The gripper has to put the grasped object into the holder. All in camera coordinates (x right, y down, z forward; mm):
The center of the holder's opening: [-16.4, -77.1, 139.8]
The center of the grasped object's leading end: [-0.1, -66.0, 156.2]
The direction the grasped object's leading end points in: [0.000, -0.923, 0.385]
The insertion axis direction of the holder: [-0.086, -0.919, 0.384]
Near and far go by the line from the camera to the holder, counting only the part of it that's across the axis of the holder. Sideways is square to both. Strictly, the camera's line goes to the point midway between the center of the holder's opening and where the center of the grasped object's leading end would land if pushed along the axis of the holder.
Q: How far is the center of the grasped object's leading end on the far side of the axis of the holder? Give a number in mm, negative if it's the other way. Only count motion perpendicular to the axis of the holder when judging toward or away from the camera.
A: 19.8
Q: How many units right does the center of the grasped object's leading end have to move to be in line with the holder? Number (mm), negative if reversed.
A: -15.5
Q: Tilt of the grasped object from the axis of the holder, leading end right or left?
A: right
